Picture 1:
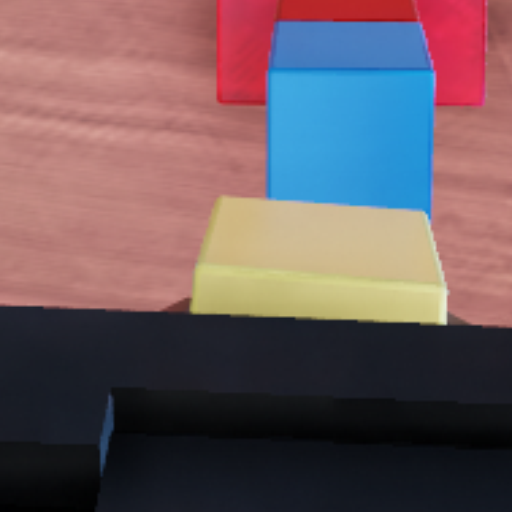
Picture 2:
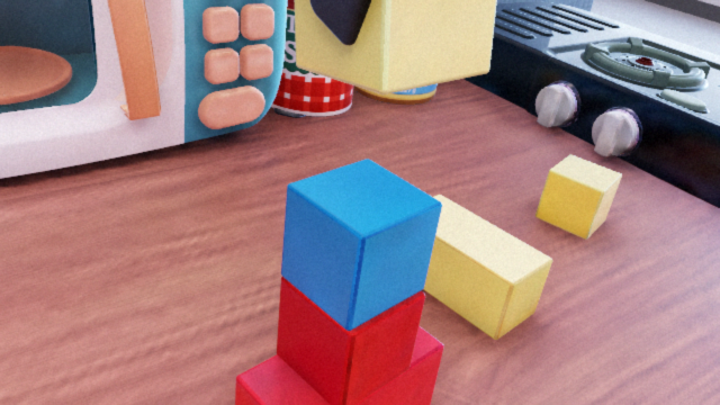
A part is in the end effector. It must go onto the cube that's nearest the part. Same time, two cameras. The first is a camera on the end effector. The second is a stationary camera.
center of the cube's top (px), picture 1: (349, 150)
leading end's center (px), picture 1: (313, 304)
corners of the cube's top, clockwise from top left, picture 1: (266, 67), (436, 70), (432, 231), (264, 228)
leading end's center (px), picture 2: (391, 71)
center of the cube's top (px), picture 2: (365, 192)
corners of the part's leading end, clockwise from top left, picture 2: (292, 68), (398, 51), (491, 73), (382, 96)
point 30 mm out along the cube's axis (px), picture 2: (381, 80)
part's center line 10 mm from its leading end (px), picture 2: (393, 22)
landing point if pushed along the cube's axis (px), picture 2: (369, 214)
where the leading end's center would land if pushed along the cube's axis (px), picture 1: (314, 193)
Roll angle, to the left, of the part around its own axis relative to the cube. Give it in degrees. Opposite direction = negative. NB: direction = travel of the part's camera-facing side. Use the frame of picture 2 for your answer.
3
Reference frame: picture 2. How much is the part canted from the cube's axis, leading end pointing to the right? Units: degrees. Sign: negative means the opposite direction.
6
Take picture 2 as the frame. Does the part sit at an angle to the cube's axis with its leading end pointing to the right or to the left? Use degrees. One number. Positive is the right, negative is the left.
6
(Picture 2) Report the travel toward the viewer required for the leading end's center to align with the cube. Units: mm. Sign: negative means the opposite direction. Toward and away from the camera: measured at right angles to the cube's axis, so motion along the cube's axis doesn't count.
-9.8
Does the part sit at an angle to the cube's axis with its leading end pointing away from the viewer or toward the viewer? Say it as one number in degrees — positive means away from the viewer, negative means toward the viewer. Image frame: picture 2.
-6
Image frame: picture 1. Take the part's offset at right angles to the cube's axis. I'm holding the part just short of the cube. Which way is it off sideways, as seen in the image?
Left.
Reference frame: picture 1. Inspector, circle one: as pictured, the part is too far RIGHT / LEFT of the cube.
Left
